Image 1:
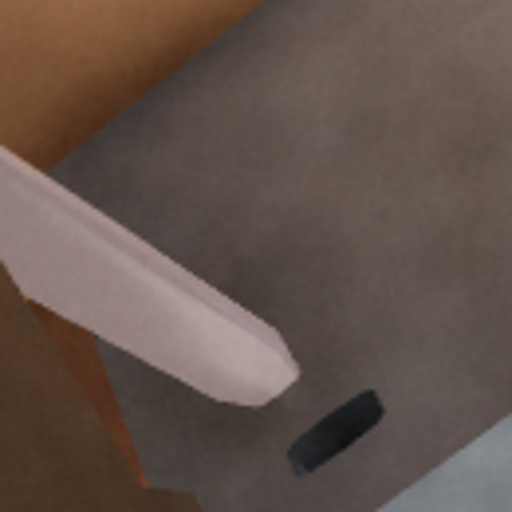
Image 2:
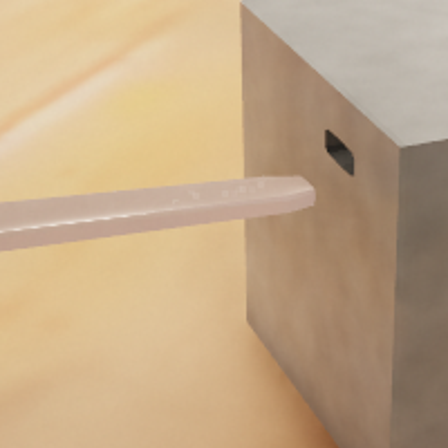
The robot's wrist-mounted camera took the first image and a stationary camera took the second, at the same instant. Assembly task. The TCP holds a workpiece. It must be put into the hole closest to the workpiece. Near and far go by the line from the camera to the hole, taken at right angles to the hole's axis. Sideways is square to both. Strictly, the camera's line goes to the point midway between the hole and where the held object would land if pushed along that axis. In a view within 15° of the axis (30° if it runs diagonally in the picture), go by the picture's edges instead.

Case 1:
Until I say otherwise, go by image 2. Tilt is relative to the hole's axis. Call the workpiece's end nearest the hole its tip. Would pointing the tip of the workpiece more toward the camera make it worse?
No
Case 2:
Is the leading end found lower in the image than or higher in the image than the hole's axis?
lower
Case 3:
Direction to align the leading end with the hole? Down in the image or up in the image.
up
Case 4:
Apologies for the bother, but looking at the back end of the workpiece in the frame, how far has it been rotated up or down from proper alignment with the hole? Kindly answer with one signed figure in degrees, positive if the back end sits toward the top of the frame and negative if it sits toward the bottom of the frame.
+4°
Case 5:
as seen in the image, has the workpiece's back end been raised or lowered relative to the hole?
it's been raised.
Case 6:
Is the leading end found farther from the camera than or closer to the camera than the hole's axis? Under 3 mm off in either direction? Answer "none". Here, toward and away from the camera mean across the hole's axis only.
none
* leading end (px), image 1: (273, 381)
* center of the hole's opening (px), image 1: (334, 433)
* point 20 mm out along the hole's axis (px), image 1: (144, 285)
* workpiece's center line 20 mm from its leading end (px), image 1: (77, 262)
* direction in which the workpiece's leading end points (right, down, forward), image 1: [0.61, 0.46, 0.65]
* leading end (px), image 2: (306, 190)
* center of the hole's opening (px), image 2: (339, 152)
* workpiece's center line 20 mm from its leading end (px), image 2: (85, 216)
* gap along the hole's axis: 3.7 mm
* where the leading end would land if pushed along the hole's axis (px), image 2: (343, 184)
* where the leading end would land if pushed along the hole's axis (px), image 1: (305, 406)
